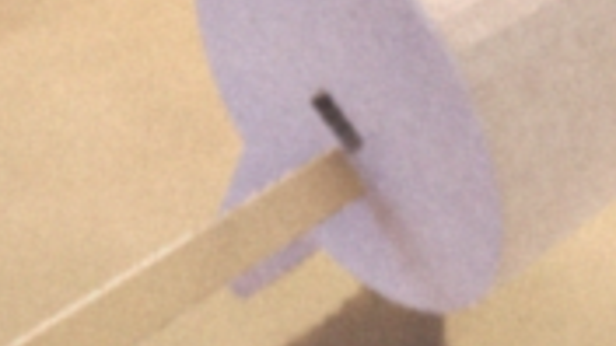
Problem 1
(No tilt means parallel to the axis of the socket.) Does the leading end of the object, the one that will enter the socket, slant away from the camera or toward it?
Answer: toward
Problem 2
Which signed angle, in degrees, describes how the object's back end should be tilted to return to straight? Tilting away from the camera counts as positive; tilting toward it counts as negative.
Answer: -6°
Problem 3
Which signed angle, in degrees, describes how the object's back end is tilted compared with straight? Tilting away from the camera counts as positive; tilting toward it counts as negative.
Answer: +6°
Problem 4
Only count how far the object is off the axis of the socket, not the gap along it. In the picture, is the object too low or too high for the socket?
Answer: It's too low in the picture.
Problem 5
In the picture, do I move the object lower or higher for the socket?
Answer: Move it higher in the picture.
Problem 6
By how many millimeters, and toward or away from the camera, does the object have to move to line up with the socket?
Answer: 2.7 mm toward the camera.
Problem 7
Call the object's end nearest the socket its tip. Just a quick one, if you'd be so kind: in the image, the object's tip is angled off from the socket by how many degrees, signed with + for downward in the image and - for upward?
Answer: -3°
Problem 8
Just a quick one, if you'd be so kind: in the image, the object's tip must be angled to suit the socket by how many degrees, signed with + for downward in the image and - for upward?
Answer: +3°
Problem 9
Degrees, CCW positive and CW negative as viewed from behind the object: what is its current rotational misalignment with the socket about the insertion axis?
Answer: -10°
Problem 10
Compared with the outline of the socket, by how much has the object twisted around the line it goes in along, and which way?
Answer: Clockwise, 10°.
